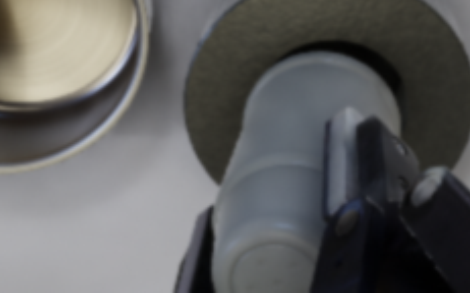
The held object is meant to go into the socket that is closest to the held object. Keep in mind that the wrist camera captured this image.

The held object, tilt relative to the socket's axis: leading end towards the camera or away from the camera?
away
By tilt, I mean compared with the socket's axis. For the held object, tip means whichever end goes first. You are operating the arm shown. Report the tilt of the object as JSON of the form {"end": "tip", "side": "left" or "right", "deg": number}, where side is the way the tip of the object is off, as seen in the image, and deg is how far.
{"end": "tip", "side": "right", "deg": 6}
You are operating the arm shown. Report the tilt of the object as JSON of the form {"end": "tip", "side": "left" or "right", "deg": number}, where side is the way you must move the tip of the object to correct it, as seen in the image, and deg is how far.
{"end": "tip", "side": "left", "deg": 6}
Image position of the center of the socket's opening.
[332, 109]
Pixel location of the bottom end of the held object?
[323, 121]
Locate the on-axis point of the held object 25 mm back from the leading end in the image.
[310, 165]
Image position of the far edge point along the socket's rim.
[330, 175]
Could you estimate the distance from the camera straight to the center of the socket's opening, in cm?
23.8 cm
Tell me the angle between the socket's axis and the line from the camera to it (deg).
30
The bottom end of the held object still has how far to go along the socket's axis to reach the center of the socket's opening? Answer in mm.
6.9 mm
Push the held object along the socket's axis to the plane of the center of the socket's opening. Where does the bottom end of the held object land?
[323, 110]
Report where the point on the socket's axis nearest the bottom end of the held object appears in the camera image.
[331, 121]
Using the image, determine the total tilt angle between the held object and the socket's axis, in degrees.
7
